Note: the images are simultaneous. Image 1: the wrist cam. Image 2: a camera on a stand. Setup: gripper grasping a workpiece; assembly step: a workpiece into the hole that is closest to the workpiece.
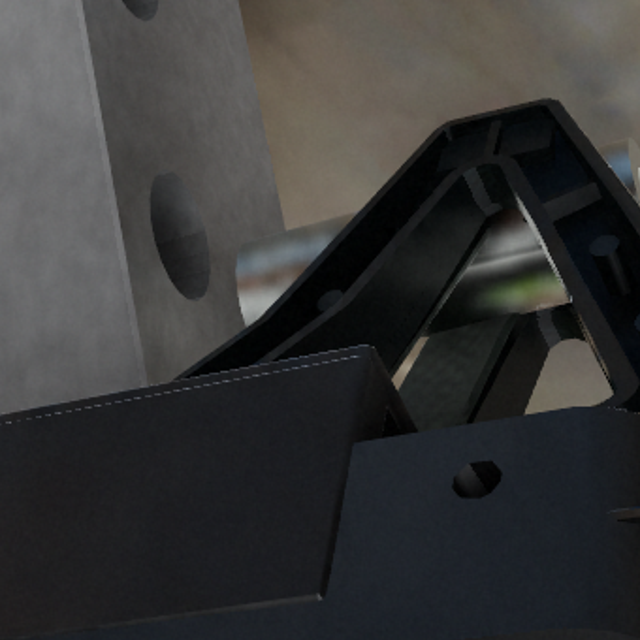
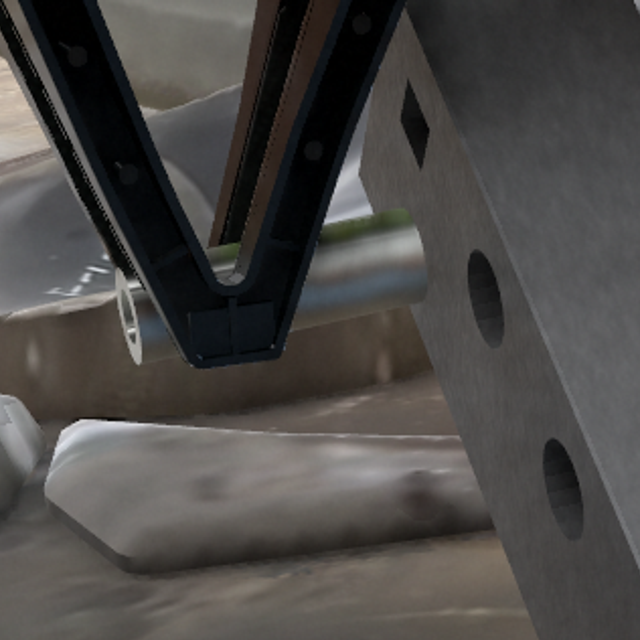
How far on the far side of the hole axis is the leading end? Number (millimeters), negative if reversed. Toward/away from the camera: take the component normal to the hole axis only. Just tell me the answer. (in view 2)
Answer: 4.9
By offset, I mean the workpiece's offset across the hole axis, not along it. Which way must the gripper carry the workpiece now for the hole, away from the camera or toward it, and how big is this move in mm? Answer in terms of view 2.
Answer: Toward the camera, 4.9 mm.
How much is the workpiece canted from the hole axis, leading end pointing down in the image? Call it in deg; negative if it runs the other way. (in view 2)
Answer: -1
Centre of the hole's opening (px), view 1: (180, 234)
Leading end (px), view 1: (264, 306)
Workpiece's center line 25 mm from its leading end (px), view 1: (487, 248)
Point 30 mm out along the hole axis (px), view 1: (437, 165)
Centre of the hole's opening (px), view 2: (485, 299)
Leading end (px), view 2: (411, 255)
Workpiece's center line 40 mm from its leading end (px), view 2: (142, 313)
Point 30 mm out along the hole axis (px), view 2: (285, 341)
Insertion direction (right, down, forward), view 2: [0.95, -0.20, 0.25]
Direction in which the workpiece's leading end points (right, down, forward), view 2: [0.95, -0.21, 0.24]
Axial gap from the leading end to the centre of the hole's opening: 8.1 mm
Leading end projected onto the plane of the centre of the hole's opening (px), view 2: (463, 244)
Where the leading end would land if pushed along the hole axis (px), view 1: (195, 323)
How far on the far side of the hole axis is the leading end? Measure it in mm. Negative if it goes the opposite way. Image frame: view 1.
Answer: -1.9
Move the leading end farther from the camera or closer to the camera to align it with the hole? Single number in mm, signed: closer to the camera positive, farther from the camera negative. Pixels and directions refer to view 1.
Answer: -1.9
